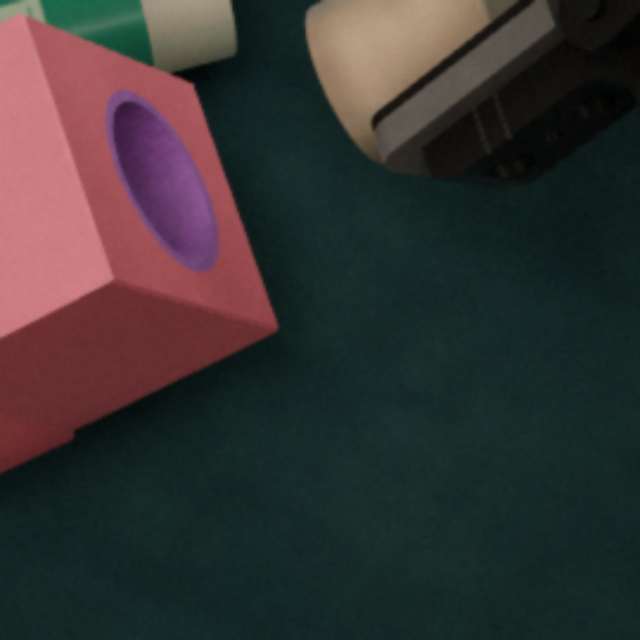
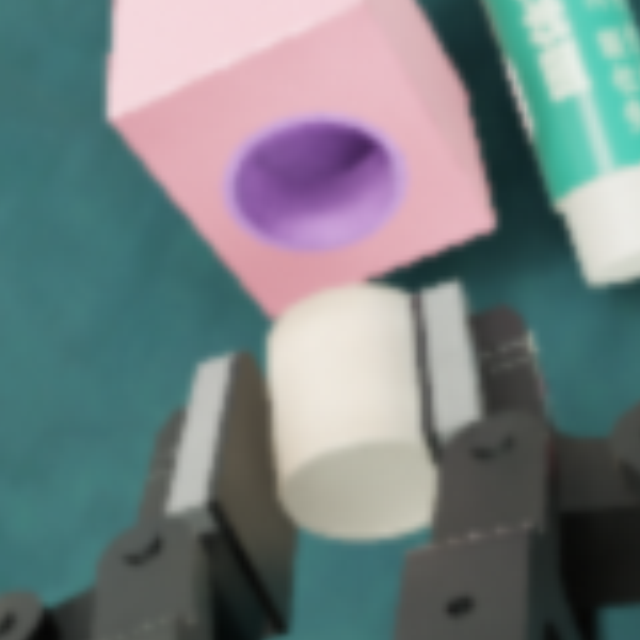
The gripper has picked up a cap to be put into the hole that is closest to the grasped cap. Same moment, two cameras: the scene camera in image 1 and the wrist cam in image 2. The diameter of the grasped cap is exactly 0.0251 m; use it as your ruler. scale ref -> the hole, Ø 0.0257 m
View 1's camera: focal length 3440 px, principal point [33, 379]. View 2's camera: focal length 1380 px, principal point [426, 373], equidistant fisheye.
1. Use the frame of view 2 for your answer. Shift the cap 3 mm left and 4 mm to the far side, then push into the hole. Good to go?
Not yet. That move goes the wrong way. Tilt the cap's back end 2.1° to the near side, pivoting on its leading end. Shift the cap 3 mm left and 4 mm to the near side. Then guide it straight in.
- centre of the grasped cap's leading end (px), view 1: [349, 85]
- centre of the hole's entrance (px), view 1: [163, 180]
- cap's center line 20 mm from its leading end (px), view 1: [471, 25]
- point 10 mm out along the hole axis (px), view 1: [220, 151]
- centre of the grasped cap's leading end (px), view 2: [354, 342]
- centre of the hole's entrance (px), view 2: [315, 185]
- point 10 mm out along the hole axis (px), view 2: [320, 229]
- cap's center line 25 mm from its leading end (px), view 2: [373, 487]
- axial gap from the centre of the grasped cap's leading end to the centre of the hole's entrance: 30 mm
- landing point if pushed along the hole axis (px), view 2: [337, 199]
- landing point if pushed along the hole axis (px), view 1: [174, 176]
